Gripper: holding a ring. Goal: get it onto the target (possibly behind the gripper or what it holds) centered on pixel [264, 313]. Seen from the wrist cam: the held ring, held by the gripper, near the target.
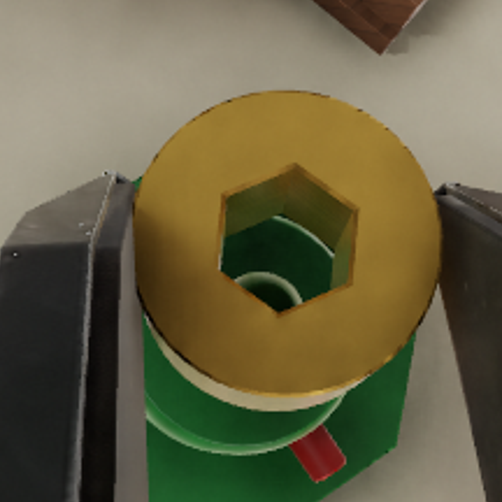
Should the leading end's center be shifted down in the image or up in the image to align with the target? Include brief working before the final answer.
Leading end at (275, 275), target at (264, 313)
Gap along the axis ≈ 2.4 mm
Pushed straight on, it lands at (271, 279)
Its miss has a component of 34.2 px up in the image
Scale that way ≈ 10.18 px/mm
Offset = 34.2 / 10.18 = 3.4 mm
Final answer: down
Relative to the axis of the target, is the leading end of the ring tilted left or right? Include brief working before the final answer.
Leading end at (275, 275)
10 mm back along its center line: (281, 255)
If it were straight, that would be at (293, 260)
The difference has a component of 11.2 px left
At about 11.3 px/mm, that's 11.2 / 11.3 = 1.0 mm
Its tail end leans asin(1.0 / 10) = 6° that way, so its leading end points right
Final answer: right
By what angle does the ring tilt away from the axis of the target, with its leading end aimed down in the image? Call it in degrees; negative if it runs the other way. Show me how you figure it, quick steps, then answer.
Leading end at (275, 275)
10 mm back along its center line: (281, 255)
If it were straight, that would be at (293, 260)
The difference has a component of 4.8 px up in the image
At about 11.29 px/mm, that's 4.8 / 11.29 = 0.4 mm
Its tail end leans asin(0.4 / 10) = 2° that way, so its leading end points down in the image
Final answer: 2
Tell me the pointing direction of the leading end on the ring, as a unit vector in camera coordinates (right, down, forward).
[0.03, 0.35, 0.94]
